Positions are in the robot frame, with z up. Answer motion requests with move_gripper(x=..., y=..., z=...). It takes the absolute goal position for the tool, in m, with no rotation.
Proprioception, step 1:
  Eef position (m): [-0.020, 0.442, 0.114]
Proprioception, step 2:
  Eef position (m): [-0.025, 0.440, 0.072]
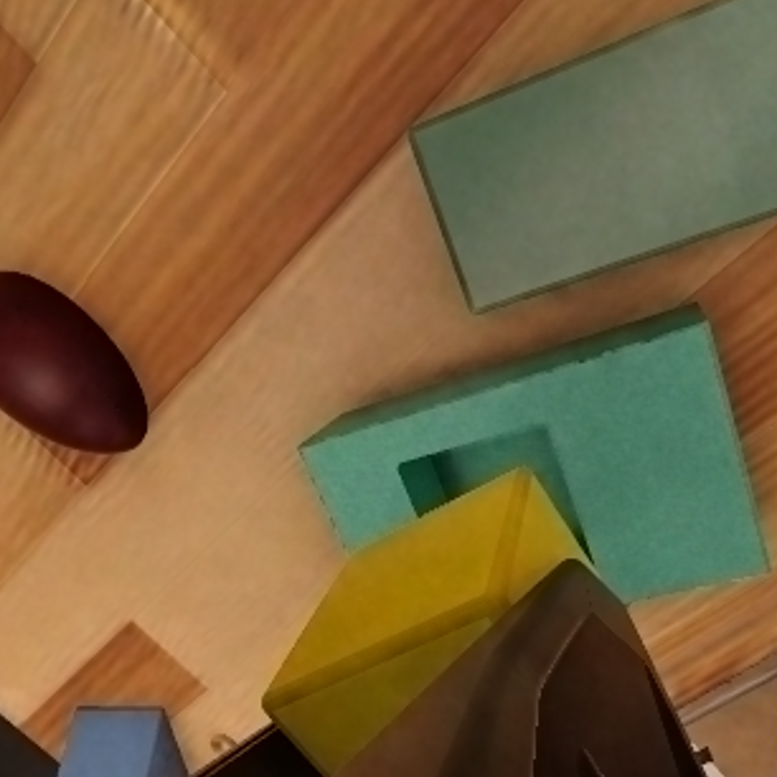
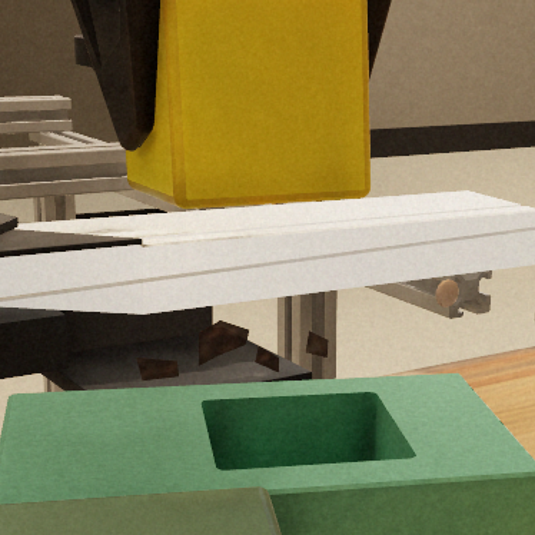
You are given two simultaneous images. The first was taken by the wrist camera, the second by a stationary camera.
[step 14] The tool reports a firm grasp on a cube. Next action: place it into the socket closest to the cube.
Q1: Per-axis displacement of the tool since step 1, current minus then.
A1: [-0.005, -0.002, -0.042]
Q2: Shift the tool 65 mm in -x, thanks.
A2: move_gripper(x=-0.090, y=0.440, z=0.072)
